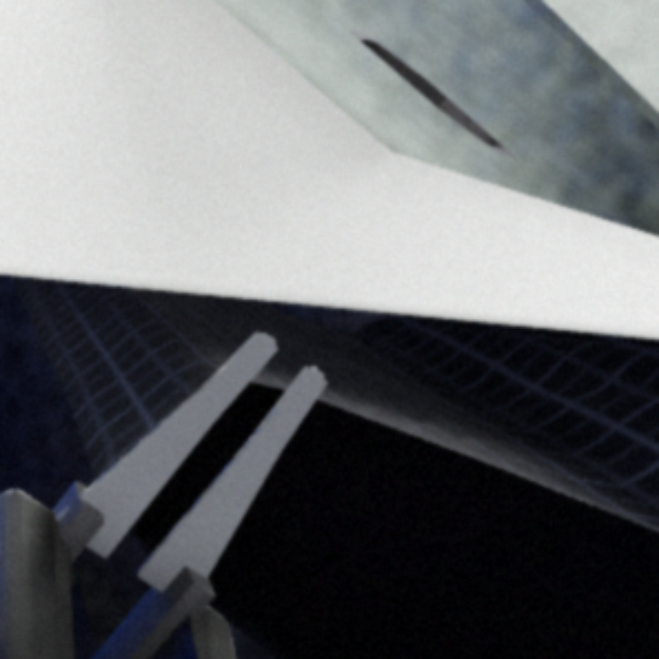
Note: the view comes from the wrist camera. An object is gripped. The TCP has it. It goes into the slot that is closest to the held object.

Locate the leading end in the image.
[295, 353]
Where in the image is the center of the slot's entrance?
[432, 94]
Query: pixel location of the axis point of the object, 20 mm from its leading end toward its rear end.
[168, 508]
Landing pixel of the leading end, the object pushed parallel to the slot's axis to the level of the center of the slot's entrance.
[484, 121]
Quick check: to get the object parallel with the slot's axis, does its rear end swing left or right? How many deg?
0°
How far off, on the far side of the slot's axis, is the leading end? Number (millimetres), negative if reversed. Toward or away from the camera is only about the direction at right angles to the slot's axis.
-2.6
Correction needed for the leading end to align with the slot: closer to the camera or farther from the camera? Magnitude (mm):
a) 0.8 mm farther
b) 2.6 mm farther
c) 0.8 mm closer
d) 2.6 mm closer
b
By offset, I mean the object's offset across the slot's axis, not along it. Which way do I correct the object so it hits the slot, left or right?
left
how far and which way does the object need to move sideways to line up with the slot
5.4 mm left
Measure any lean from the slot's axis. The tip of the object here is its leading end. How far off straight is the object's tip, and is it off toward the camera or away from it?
4°, toward the camera
